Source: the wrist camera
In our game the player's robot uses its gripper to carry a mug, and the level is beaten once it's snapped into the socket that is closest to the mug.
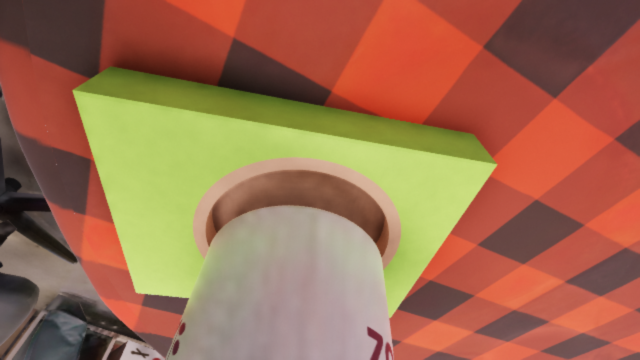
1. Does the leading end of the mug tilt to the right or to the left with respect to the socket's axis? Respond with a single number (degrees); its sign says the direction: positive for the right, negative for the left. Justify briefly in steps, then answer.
Leading end at (296, 263)
30 mm back along its center line: (289, 325)
If it were straight, that would be at (292, 325)
The difference has a component of 3.0 px to the left
At about 2.45 px/mm, that's 3.0 / 2.45 = 1.2 mm
Its tail end leans asin(1.2 / 30) = 2° that way, so its leading end points to the right
Final answer: 2
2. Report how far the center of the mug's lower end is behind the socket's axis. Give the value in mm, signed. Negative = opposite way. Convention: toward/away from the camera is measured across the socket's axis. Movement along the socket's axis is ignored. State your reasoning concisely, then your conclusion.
Leading end at (296, 263), socket at (298, 243)
Gap along the axis ≈ 2.1 mm
Pushed straight in, it lands at (296, 260)
Its miss has a component of 16.6 px away from the viewer
Scale that way ≈ 1.32 px/mm
Offset = 16.6 / 1.32 = 12.6 mm
Final answer: 12.6
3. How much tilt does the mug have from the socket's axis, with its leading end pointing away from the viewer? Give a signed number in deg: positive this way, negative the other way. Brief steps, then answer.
If it were straight, the mug would be seen about 54° from end-on
It's seen about 55° from end-on
Its tail end leans 55 - 54 = 1° away from the viewer, so its leading end points toward the viewer
Final answer: -1
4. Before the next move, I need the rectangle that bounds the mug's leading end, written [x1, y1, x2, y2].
[213, 203, 379, 306]
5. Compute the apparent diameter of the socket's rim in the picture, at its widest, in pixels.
183 px
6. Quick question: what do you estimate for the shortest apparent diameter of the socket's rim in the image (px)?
123 px
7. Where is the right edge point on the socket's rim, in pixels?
(388, 248)
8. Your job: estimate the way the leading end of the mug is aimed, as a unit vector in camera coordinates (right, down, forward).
[0.04, -0.64, 0.77]
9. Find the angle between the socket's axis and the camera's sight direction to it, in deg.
51°
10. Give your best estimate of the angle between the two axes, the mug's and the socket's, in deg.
3°
